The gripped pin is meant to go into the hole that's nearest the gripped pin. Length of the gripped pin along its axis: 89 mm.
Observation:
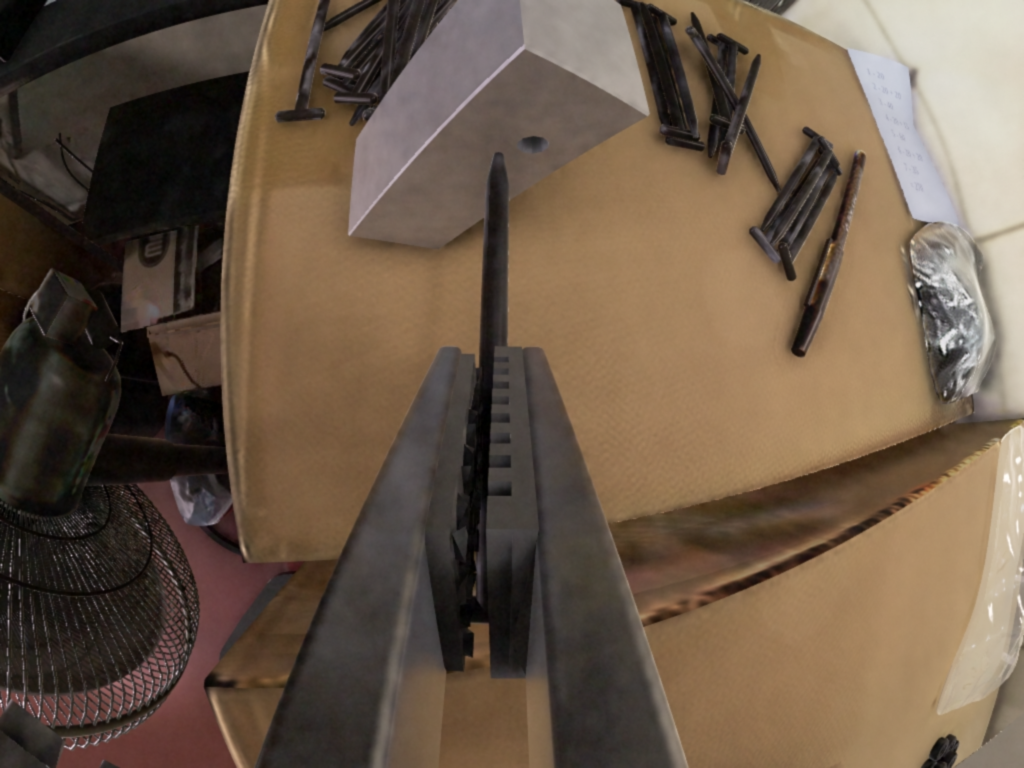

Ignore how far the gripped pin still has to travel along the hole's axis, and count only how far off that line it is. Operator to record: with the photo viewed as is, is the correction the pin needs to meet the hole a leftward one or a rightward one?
Rightward

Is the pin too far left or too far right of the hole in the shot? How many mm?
Left, 7.4 mm

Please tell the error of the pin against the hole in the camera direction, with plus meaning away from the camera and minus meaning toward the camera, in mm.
-3.1 mm

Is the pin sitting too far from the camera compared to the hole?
No

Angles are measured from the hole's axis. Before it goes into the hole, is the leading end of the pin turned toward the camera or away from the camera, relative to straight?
away

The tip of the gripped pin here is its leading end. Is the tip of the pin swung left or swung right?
It's swung right.

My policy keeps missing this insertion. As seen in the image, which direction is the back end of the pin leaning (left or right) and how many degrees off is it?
Left, 3.0 degrees
